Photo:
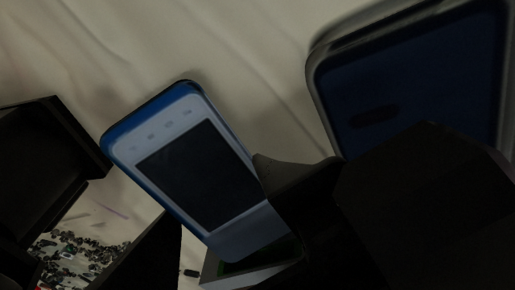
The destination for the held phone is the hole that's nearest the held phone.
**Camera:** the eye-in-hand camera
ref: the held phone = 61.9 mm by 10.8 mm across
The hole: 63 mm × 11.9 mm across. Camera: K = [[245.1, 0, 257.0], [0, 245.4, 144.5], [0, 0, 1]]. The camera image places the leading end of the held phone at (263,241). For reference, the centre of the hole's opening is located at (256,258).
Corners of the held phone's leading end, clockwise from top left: (233,253), (292,219), (296,229), (234,264)
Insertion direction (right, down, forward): [0.57, 0.67, 0.48]
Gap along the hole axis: 4.7 mm
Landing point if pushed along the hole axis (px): (266,244)
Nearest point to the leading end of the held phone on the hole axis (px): (252,255)
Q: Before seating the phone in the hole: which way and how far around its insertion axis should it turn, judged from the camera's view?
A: clockwise 18°
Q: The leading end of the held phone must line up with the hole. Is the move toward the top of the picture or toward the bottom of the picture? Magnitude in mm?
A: Down, 12.1 mm
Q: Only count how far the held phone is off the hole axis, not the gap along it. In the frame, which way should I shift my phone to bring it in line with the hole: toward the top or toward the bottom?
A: bottom
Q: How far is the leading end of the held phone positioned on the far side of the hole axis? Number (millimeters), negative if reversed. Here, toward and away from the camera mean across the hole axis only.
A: -1.1
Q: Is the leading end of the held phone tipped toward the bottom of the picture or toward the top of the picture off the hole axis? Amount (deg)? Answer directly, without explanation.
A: Down, 5°
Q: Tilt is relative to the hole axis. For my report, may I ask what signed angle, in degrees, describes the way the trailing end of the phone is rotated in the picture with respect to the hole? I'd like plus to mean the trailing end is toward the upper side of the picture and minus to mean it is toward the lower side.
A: +5°
